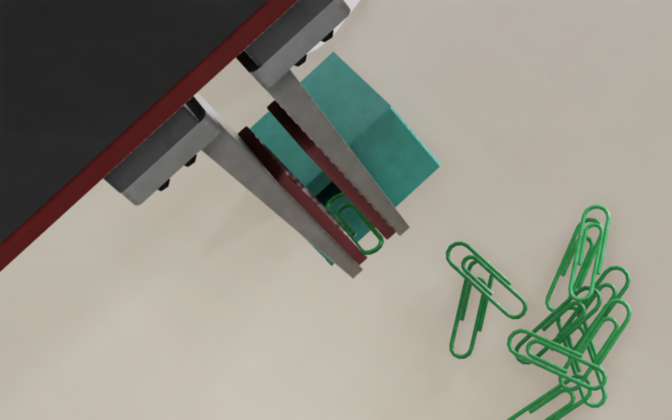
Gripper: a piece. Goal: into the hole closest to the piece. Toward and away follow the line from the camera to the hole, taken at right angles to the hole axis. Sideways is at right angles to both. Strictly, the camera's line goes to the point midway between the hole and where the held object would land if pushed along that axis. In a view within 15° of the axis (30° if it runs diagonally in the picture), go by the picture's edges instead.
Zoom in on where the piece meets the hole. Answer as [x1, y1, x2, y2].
[300, 140, 410, 250]
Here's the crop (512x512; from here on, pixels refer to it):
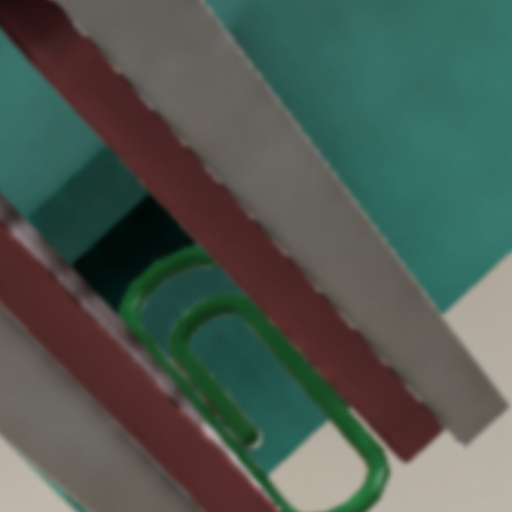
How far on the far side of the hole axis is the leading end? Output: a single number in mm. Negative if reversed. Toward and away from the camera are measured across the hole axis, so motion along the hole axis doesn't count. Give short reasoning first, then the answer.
Leading end at (156, 266), hole at (113, 272)
Gap along the axis ≈ 2.4 mm
Pushed straight in, it lands at (139, 248)
Its miss has a component of 1.3 px towards the camera
Scale that way ≈ 13.67 px/mm
Offset = 1.3 / 13.67 = 0.1 mm
So: -0.1
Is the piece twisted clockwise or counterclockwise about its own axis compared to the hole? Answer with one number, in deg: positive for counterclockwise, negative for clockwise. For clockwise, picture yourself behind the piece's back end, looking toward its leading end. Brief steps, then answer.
Across its leading end, its midline runs from (113, 295) to (199, 237)
Matched to the hole, that would run from (117, 301) to (194, 231)
So it's rolled about 10° clockwise
So: -10
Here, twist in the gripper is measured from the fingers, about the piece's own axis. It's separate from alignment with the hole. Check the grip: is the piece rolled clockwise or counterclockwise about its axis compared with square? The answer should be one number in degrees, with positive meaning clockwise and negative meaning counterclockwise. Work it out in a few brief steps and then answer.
Across its leading end, its midline runs from (113, 295) to (199, 237)
Square in the fingers, that would run from (117, 301) to (194, 231)
So it's rolled about 10° clockwise
So: 10
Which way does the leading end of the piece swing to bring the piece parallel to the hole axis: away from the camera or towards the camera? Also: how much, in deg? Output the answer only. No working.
towards, 2°
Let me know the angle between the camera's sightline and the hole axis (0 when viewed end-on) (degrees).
37°
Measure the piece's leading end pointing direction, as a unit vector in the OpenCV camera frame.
[-0.38, -0.45, 0.81]
